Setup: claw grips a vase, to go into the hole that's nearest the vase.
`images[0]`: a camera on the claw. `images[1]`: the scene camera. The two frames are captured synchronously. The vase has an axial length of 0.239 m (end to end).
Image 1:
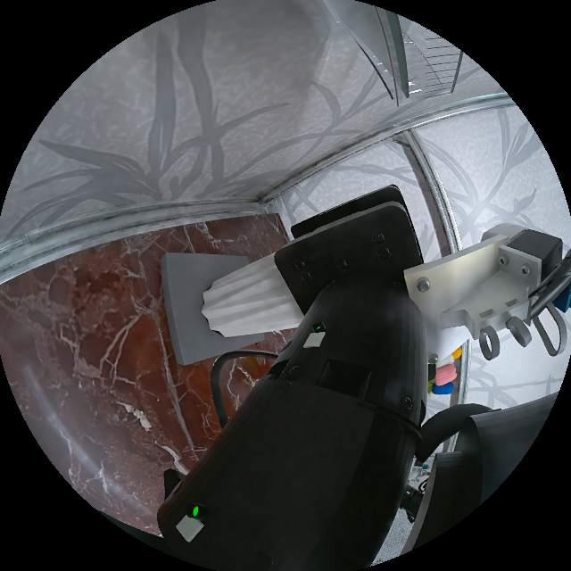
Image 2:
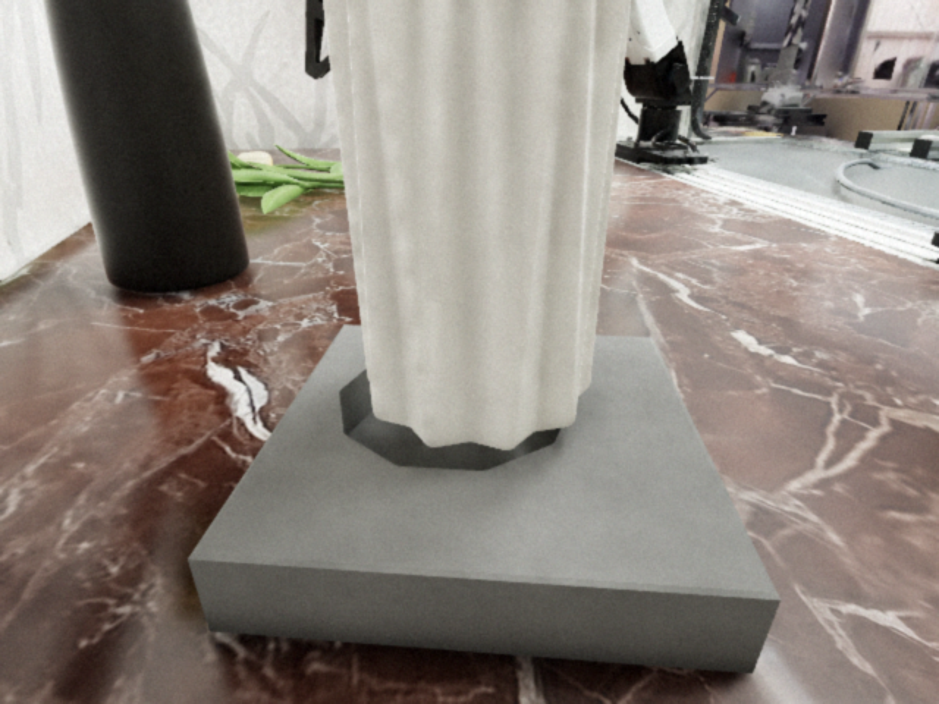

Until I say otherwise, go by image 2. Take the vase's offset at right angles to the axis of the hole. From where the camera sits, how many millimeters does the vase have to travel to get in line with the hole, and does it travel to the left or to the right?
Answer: 9 mm, to the left
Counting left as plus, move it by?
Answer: 9 mm
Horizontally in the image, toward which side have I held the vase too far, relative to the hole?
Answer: The right.
